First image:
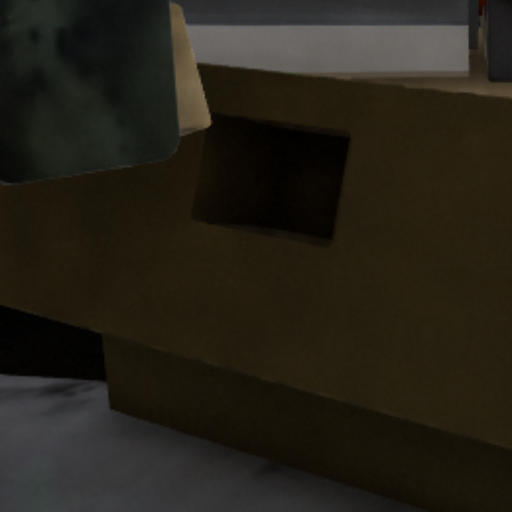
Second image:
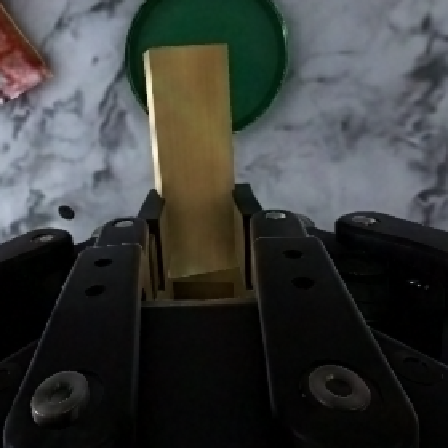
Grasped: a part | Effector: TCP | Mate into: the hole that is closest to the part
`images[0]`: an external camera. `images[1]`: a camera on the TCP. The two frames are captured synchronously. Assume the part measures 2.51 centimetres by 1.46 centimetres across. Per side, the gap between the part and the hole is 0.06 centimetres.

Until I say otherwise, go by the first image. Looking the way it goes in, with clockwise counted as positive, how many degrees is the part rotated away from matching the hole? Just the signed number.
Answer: -20

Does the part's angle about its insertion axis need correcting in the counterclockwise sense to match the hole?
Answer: No.

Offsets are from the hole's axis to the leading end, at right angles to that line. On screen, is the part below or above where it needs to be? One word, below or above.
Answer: above

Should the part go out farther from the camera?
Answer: No

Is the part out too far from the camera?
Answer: Yes

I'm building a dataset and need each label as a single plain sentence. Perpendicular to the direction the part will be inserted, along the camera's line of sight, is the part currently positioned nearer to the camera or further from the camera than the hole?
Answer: It is positioned further from the camera.

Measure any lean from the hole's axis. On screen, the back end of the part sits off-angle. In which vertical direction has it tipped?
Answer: Down
